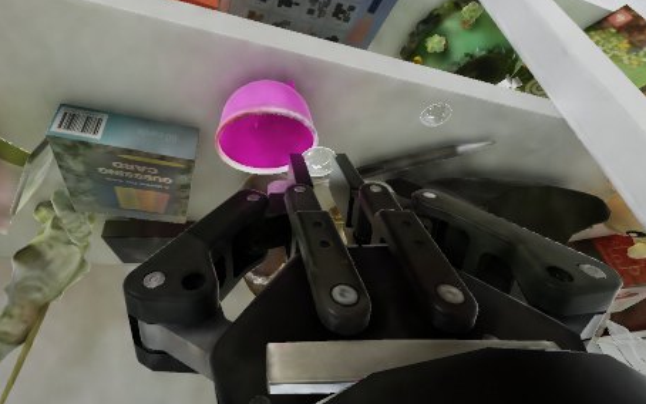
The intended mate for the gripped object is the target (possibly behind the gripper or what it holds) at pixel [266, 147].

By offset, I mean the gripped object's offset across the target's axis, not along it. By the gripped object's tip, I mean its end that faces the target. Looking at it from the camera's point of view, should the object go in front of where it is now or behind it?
behind
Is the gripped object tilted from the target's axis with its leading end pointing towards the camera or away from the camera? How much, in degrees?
7 degrees away
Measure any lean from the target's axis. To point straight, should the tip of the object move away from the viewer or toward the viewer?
toward
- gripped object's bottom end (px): (317, 157)
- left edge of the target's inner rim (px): (219, 150)
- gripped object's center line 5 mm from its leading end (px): (318, 164)
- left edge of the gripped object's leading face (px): (299, 159)
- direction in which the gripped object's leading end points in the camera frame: [-0.03, -0.73, 0.68]
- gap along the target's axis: 14.8 mm
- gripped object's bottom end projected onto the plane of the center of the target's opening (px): (314, 135)
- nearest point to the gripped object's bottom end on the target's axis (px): (267, 168)
